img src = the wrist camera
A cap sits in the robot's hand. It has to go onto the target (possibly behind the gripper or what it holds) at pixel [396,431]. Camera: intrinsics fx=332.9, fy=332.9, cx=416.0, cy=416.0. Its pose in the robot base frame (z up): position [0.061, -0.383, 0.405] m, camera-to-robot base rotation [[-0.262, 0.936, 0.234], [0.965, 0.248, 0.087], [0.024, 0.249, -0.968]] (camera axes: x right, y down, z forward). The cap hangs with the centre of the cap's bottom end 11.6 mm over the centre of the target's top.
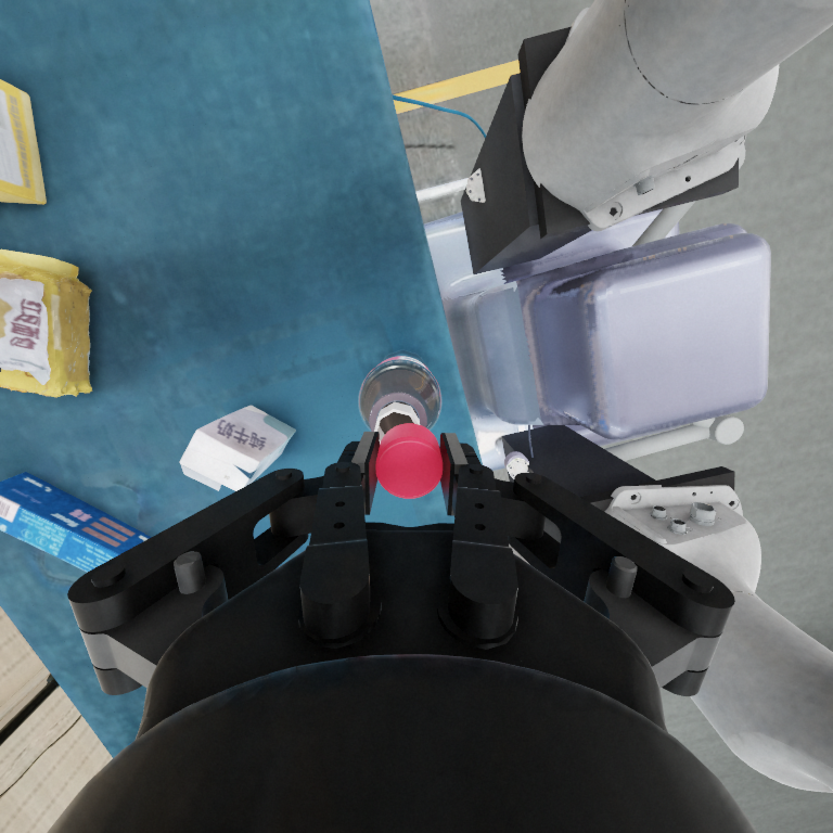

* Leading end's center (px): (409, 452)
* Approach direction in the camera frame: [-0.02, -0.25, 0.97]
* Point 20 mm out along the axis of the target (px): (395, 444)
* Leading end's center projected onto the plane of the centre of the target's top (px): (409, 444)
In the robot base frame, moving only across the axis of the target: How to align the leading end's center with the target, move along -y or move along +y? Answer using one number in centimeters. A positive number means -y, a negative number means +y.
0.80
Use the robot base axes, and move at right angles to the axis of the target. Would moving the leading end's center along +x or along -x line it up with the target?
-x
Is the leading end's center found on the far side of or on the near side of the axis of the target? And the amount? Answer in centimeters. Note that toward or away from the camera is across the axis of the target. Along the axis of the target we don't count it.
0.65 cm to the far side
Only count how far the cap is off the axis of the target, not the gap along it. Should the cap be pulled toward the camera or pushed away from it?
pulled
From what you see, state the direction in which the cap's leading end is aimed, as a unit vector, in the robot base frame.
[-0.04, -0.01, -1.00]
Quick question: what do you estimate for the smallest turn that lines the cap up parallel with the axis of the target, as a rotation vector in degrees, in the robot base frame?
[1, -3, 0]
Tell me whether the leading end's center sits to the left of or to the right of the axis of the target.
Right
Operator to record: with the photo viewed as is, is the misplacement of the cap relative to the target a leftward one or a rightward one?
Rightward
